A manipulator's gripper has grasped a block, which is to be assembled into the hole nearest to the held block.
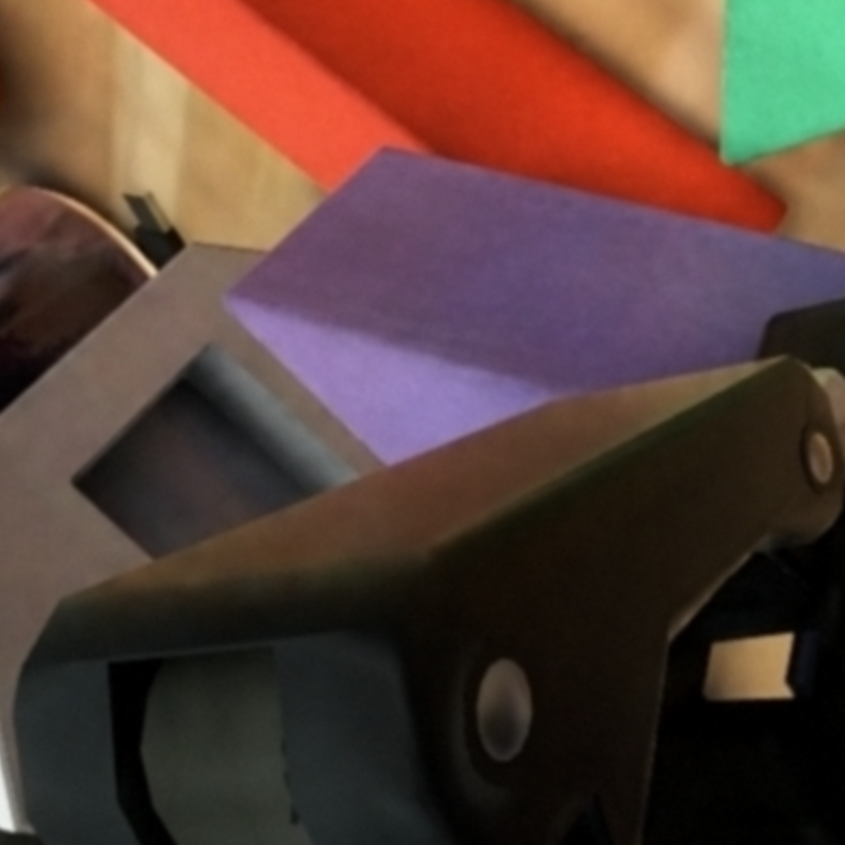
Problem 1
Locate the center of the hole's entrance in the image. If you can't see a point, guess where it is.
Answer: [275, 528]

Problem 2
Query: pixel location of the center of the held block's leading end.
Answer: [481, 396]

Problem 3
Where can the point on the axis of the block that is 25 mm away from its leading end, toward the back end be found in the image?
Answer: [576, 335]

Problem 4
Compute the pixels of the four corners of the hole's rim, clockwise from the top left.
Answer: [66, 481], [211, 339], [462, 570], [343, 734]

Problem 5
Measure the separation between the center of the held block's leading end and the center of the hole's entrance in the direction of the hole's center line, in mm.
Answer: 108.4

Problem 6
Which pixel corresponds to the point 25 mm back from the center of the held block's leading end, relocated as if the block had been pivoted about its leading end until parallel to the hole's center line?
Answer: [550, 353]

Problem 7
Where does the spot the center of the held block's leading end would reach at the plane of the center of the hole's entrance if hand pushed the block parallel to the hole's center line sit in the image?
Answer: [293, 515]

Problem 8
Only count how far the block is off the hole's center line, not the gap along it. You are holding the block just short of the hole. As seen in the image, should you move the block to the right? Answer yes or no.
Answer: No

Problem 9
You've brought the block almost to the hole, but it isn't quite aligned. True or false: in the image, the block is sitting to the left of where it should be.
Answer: False

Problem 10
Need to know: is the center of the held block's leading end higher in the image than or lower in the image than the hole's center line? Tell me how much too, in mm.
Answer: 3.0 mm higher

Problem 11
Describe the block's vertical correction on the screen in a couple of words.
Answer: Move it down

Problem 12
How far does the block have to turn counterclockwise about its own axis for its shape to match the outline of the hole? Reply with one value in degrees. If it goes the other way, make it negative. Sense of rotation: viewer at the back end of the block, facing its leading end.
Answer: 0

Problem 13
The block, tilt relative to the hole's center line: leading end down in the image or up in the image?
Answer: Down

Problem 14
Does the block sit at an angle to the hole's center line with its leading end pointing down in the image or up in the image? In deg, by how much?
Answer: 7° down

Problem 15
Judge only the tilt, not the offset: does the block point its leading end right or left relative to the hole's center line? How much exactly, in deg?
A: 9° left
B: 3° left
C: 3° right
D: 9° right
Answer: A

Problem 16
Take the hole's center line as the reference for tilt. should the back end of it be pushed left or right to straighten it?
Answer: left

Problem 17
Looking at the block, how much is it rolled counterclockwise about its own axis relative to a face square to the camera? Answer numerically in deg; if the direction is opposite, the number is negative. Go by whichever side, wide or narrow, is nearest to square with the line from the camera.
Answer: 18

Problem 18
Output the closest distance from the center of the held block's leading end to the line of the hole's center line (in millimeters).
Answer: 4.6
